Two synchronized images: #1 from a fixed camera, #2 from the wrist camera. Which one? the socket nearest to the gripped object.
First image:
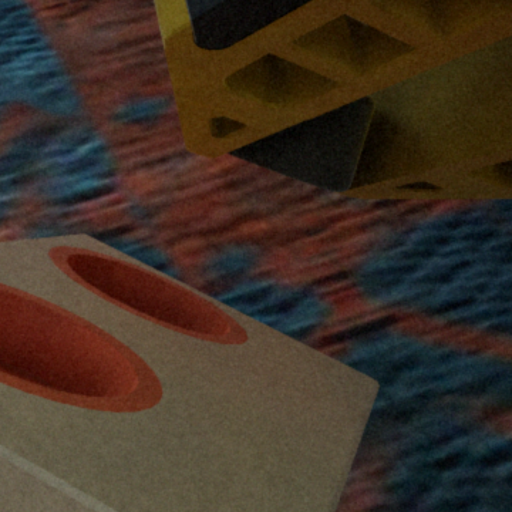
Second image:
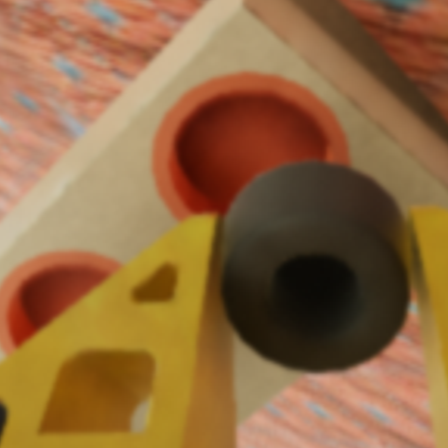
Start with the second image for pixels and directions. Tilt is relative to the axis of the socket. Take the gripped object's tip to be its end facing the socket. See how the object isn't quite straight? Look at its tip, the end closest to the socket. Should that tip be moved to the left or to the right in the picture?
Left
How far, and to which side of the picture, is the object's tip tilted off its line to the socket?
3° to the right
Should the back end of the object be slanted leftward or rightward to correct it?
It should be slanted rightward.
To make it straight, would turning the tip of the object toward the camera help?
Yes
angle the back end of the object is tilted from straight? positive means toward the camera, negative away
+2°
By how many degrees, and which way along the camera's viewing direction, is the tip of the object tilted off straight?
2° away from the camera
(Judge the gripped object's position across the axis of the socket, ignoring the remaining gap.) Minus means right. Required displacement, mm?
9.3 mm
